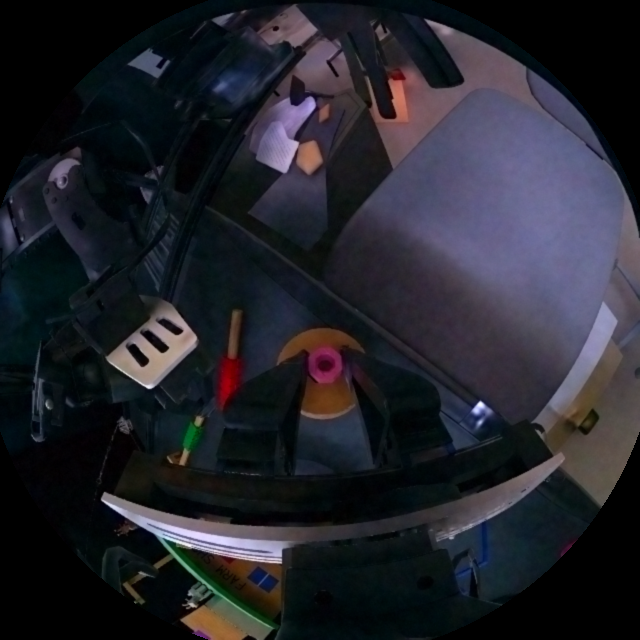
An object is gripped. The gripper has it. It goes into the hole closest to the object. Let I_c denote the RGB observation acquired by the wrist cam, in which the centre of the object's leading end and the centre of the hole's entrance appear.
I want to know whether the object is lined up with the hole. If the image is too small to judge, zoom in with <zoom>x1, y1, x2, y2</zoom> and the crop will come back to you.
<zoom>280, 320, 380, 420</zoom>
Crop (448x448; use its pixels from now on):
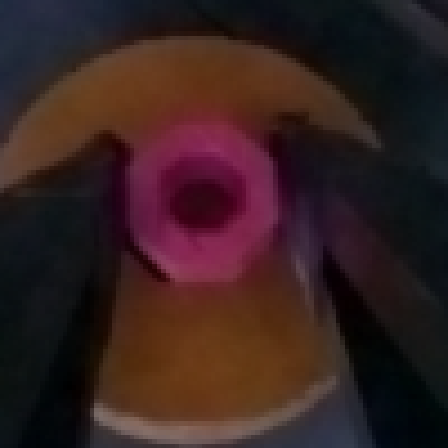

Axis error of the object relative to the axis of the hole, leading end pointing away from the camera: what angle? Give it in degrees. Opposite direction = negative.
7

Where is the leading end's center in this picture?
[202, 215]

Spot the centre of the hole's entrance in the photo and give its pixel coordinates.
[190, 216]

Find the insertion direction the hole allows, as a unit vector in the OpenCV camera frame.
[0.03, 0.54, 0.84]

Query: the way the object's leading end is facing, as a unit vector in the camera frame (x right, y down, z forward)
[0.02, 0.43, 0.90]

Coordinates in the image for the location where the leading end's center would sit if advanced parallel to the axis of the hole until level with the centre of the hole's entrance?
[202, 223]
